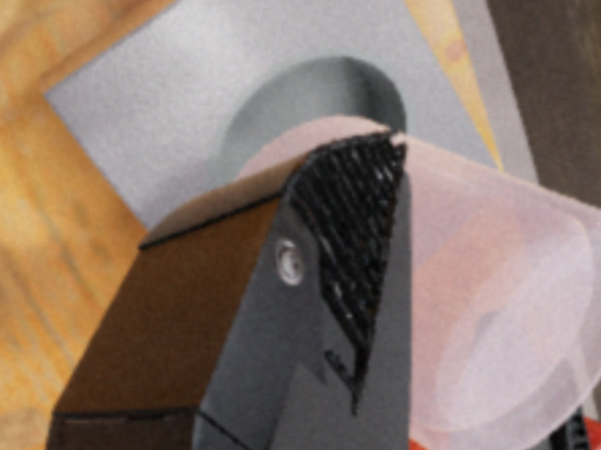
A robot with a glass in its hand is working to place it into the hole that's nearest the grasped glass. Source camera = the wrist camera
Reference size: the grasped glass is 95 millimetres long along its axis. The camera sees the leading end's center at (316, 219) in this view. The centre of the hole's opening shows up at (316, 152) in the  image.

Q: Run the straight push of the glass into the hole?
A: Not yet. Tilt the glass's back end 4° to the left and 3° toward the bottom of the picture, pivoting on its leading end. Shift the glass 13.3 mm to the right and 10.2 mm toward the top of the picture. Then push it straight in.
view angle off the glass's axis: 32°
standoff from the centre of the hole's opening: 30.3 mm
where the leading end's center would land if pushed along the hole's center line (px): (277, 187)
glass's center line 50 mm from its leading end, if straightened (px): (407, 292)
